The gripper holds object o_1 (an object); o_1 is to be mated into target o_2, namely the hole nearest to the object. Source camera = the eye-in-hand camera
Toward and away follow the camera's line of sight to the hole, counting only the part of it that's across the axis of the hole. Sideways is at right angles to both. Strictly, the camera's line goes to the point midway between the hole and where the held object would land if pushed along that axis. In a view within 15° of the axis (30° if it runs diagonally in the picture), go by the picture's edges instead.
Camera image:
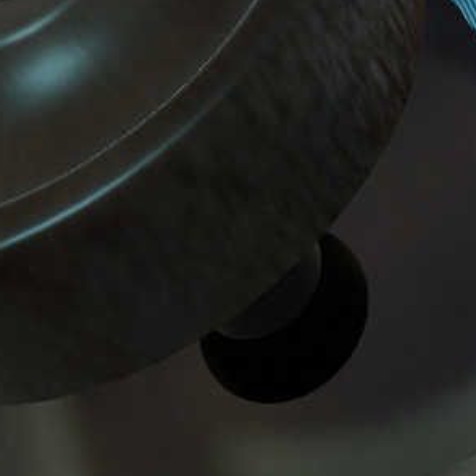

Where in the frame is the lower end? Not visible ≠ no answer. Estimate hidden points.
(264, 282)
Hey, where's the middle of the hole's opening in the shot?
(282, 310)
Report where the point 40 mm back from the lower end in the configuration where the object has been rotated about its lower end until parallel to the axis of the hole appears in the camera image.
(103, 85)
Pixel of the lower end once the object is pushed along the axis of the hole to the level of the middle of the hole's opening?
(285, 307)
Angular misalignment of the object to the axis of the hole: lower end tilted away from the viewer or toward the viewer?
toward
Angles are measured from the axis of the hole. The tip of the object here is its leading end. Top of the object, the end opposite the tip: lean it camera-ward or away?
Camera-ward
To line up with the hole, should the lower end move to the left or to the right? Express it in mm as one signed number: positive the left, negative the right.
0.5
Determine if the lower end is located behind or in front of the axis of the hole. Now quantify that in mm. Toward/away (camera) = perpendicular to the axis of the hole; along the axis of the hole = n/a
behind, 0.1 mm
